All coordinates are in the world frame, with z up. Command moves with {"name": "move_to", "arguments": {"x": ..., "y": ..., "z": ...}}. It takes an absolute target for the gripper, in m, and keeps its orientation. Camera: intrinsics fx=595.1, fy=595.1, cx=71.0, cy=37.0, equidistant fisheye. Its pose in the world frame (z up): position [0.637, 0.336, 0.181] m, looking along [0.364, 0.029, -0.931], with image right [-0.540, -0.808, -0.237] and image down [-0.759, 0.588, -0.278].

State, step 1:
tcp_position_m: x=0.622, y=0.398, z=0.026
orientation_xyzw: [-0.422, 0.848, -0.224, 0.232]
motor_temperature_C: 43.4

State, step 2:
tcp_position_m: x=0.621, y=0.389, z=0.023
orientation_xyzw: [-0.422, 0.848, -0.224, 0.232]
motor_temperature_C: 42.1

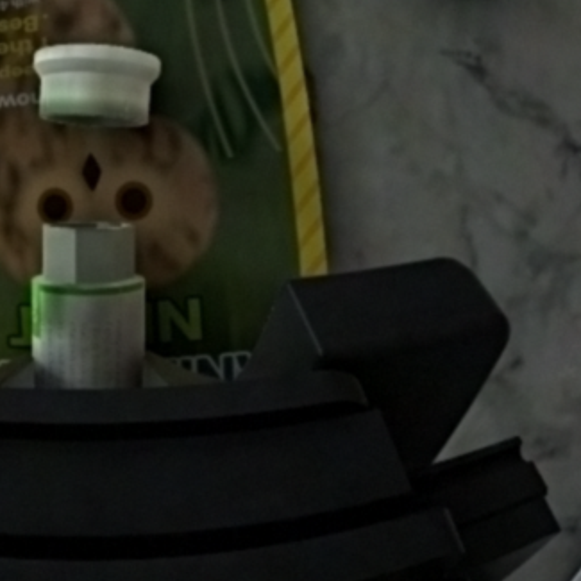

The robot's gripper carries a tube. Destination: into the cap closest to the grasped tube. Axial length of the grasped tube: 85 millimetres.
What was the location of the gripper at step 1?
x=0.622, y=0.398, z=0.026
